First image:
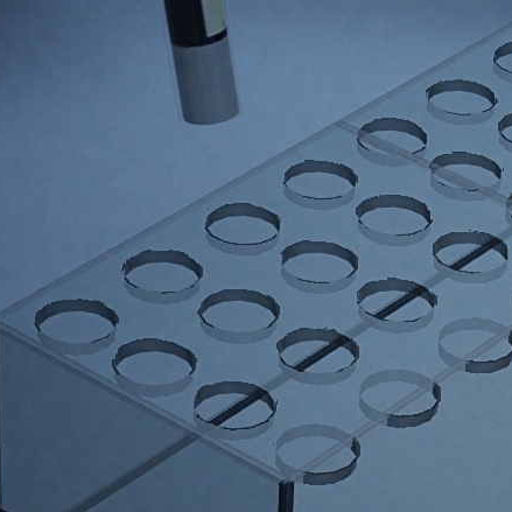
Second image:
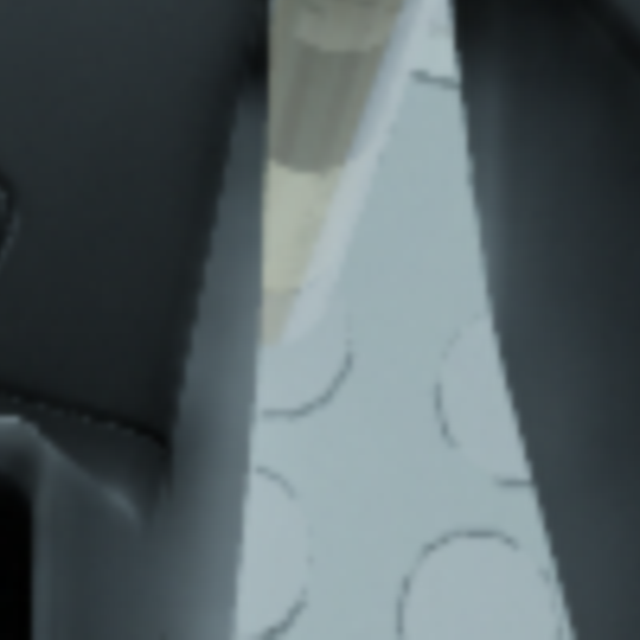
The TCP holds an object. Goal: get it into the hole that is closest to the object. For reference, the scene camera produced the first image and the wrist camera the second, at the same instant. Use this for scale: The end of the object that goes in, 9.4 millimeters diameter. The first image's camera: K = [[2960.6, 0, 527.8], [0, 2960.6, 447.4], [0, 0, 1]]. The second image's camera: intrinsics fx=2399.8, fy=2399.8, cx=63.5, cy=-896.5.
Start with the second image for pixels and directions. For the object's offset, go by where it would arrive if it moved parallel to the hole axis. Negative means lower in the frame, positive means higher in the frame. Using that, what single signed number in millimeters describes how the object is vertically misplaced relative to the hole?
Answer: +5 mm
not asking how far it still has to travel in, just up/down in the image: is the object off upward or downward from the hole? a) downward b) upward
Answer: b
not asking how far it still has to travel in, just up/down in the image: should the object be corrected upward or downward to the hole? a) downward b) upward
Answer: a
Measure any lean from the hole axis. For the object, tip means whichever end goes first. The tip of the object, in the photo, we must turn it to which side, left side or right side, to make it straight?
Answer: right
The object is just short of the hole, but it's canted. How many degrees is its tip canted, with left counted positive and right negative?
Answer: +3.7°
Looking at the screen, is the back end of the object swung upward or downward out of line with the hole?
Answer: upward
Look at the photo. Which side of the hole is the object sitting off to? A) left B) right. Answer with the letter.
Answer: A
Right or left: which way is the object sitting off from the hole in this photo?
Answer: left
